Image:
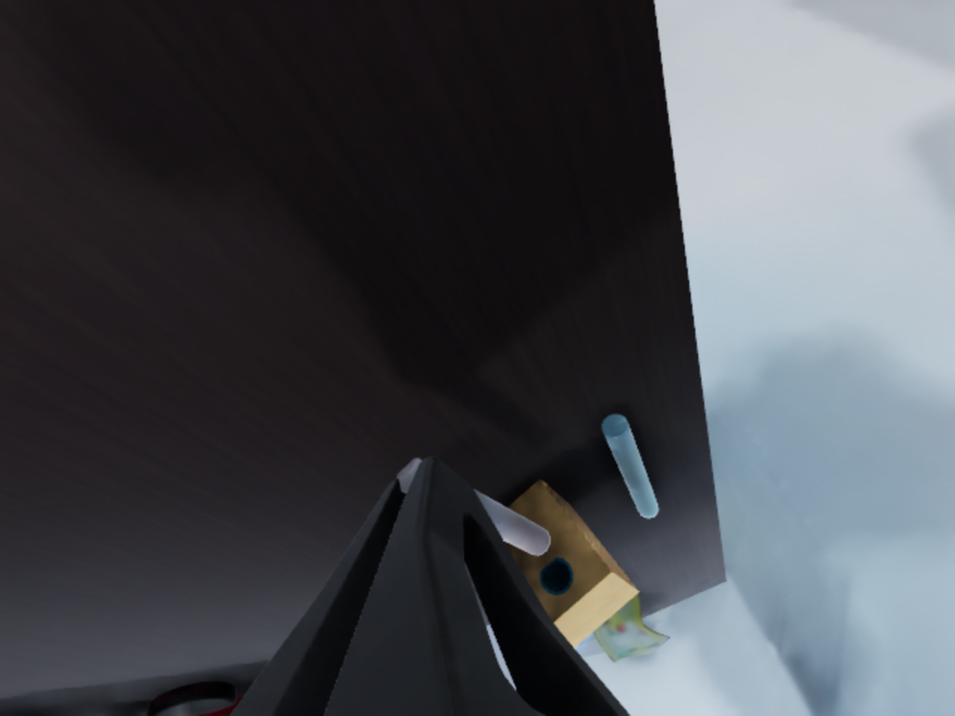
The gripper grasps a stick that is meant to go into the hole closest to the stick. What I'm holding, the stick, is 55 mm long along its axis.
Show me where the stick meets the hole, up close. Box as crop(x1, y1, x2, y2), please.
crop(470, 500, 620, 650)
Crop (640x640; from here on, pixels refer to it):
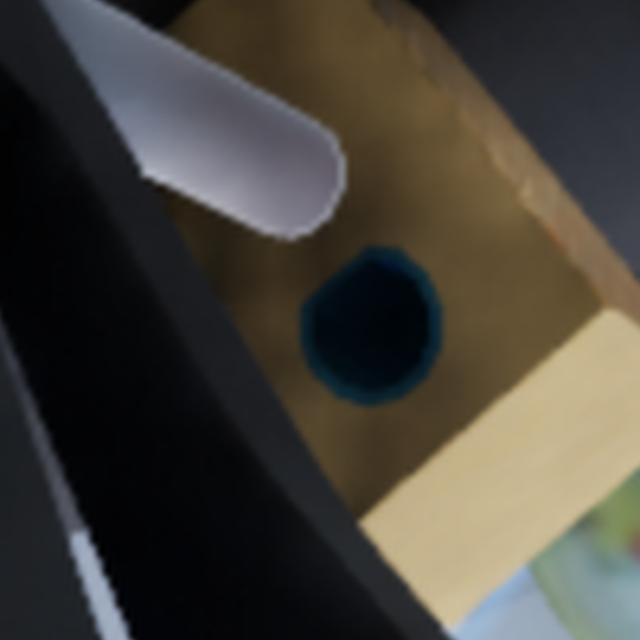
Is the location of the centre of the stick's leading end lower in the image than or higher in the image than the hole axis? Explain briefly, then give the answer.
Leading end at (292, 177), hole at (369, 323)
Gap along the axis ≈ 13.8 mm
Pushed straight in, it lands at (371, 228)
Its miss has a component of 94.1 px up in the image
Scale that way ≈ 15.07 px/mm
Offset = 94.1 / 15.07 = 6.2 mm
Final answer: Higher
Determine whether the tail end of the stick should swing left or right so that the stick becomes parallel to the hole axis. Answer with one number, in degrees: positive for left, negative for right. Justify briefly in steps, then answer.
Leading end at (292, 177)
20 mm back along its center line: (128, 93)
If it were straight, that would be at (158, 89)
The difference has a component of 31.5 px left
At about 15.52 px/mm, that's 31.5 / 15.52 = 2.0 mm
Its tail end leans asin(2.0 / 20) = 6° that way, so its leading end points right
Final answer: -6
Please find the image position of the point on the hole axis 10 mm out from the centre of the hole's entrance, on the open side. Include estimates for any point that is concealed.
(312, 290)
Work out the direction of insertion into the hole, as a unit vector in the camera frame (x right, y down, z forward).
[0.47, 0.50, 0.73]
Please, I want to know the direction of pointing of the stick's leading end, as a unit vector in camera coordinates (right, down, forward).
[0.56, 0.48, 0.68]
